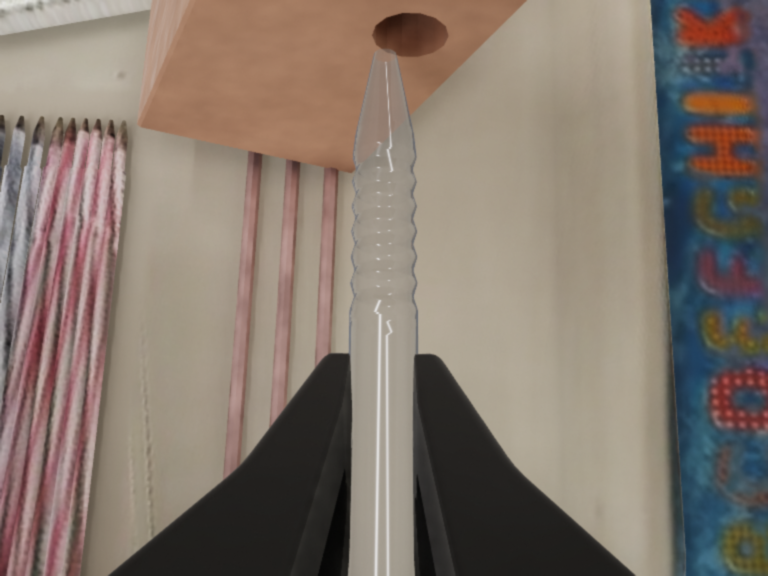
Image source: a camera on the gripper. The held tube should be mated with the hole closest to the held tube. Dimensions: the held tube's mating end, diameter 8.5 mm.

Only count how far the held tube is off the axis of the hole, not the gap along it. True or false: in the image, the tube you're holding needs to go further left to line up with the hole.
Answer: False

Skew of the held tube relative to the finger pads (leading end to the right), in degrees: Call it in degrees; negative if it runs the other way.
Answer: 0.0

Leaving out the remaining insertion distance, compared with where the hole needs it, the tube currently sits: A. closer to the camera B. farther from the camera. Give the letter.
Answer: B

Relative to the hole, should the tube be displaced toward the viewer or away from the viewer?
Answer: Toward the viewer

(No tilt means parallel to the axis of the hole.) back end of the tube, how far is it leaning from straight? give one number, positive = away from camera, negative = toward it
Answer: -1.9°

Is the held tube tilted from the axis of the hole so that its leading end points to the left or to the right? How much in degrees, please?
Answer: Left, 1.0 degrees

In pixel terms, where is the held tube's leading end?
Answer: [385, 55]

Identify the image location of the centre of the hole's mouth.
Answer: [410, 35]

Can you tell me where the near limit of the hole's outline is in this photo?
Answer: [411, 12]

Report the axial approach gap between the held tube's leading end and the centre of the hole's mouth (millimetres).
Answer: 2.5 mm

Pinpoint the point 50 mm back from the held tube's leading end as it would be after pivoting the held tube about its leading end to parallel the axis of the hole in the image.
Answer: [377, 368]

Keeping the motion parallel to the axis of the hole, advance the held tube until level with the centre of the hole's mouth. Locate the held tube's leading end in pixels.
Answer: [385, 41]

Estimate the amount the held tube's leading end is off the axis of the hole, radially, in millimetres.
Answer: 4.2 mm
